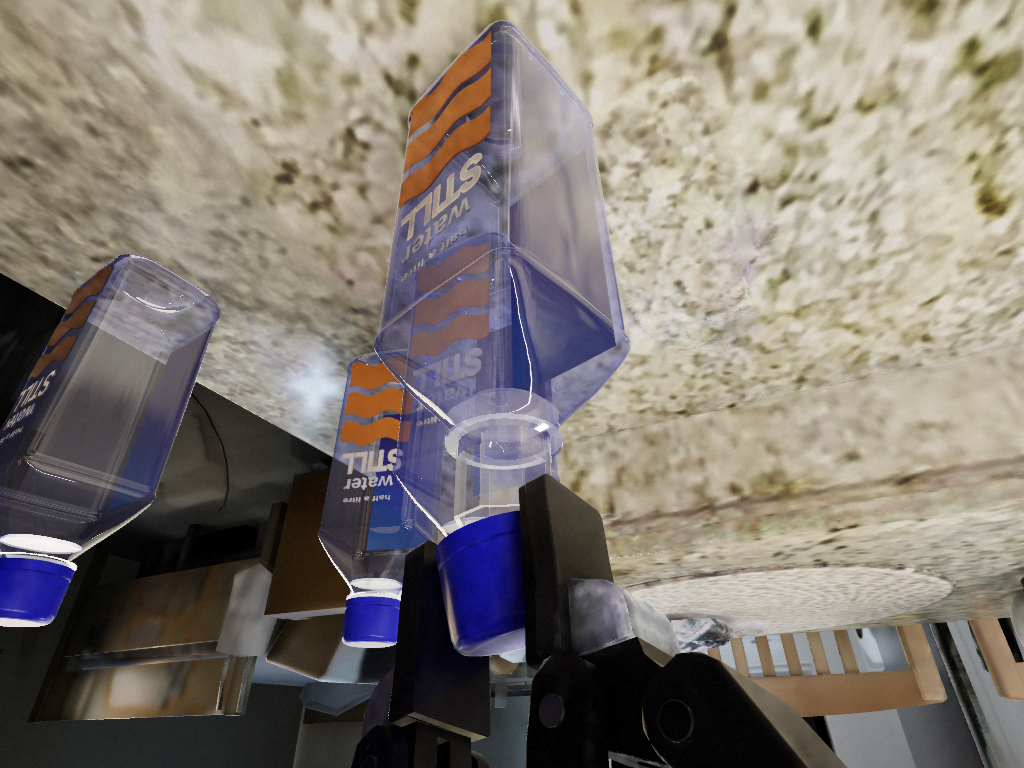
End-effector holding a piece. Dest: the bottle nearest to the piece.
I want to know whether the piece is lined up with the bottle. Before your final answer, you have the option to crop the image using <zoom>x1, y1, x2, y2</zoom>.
<zoom>360, 460, 590, 690</zoom>
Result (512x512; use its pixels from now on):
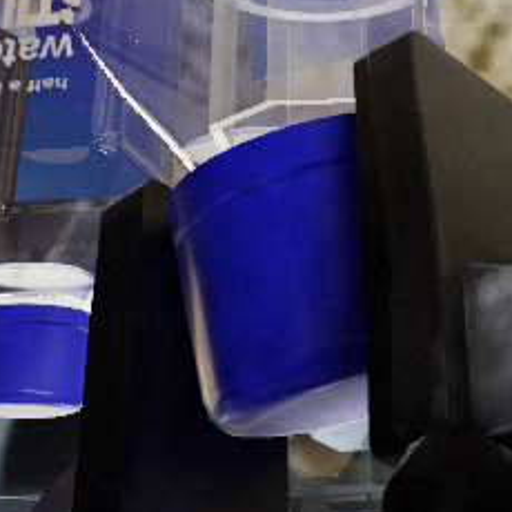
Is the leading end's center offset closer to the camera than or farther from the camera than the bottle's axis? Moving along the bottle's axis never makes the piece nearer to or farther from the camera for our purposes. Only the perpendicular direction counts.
Closer
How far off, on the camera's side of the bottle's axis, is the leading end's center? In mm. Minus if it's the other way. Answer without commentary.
5.2
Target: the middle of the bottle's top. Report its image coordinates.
[322, 137]
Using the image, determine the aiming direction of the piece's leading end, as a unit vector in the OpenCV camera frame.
[-0.24, -0.80, 0.55]
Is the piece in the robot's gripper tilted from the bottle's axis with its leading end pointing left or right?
Left
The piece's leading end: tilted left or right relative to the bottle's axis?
Left
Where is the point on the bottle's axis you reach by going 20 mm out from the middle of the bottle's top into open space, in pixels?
[324, 326]
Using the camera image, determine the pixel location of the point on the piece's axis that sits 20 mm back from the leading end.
[362, 371]
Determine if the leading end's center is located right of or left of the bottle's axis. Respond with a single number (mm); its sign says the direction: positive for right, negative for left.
-0.8
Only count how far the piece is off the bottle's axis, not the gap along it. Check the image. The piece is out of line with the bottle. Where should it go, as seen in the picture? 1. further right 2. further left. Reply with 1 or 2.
1
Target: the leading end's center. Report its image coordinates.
[315, 174]
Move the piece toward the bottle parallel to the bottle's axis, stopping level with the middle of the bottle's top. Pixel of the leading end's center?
[315, 122]
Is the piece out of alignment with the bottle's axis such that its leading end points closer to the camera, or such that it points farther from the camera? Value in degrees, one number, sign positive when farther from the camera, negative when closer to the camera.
2
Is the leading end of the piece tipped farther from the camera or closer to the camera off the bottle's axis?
Farther
